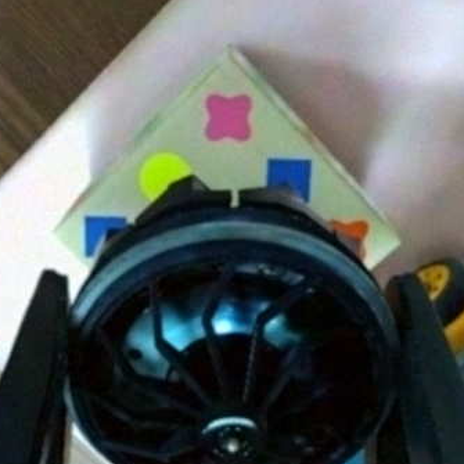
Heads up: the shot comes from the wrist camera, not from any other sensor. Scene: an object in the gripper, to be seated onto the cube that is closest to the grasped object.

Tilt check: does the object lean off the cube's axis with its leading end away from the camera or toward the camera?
toward
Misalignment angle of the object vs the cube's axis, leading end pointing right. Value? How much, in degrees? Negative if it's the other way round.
-1
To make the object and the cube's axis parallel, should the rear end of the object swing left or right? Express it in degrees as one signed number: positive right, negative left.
-1
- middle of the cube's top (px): (225, 239)
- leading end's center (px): (228, 298)
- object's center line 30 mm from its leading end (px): (234, 408)
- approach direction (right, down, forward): [0.03, -0.35, 0.94]
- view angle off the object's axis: 32°
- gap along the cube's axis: 40.2 mm
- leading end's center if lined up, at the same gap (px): (225, 299)
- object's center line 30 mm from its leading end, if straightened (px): (229, 369)
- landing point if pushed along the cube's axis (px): (227, 238)
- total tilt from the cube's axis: 13°
